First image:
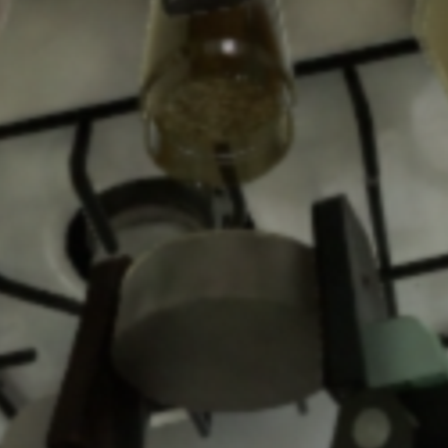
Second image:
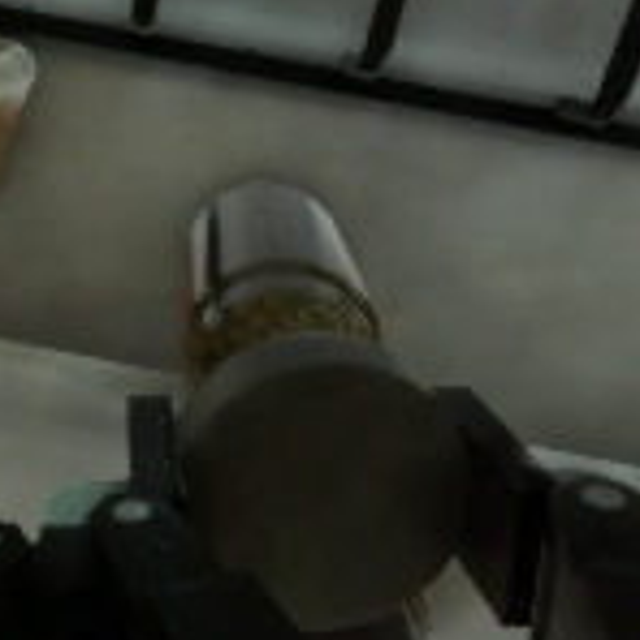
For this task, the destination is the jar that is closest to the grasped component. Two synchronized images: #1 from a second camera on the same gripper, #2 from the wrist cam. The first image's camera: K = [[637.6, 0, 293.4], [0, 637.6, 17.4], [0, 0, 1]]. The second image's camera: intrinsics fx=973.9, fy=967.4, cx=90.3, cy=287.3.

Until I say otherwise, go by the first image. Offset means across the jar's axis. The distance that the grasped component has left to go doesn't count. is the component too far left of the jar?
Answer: no
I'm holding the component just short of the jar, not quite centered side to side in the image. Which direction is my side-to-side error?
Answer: Rightward.
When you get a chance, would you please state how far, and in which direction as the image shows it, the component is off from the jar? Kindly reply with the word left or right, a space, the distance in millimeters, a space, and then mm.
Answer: right 2 mm
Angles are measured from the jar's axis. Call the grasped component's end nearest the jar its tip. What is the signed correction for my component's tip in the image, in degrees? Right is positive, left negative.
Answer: -5°
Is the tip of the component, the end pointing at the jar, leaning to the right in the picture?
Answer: Yes
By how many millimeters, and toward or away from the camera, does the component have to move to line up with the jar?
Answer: 4 mm toward the camera.
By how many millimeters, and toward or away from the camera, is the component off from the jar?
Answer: 4 mm away from the camera.
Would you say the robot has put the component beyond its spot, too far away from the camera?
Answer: Yes
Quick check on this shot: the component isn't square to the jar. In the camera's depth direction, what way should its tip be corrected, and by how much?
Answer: Away from the camera, 5°
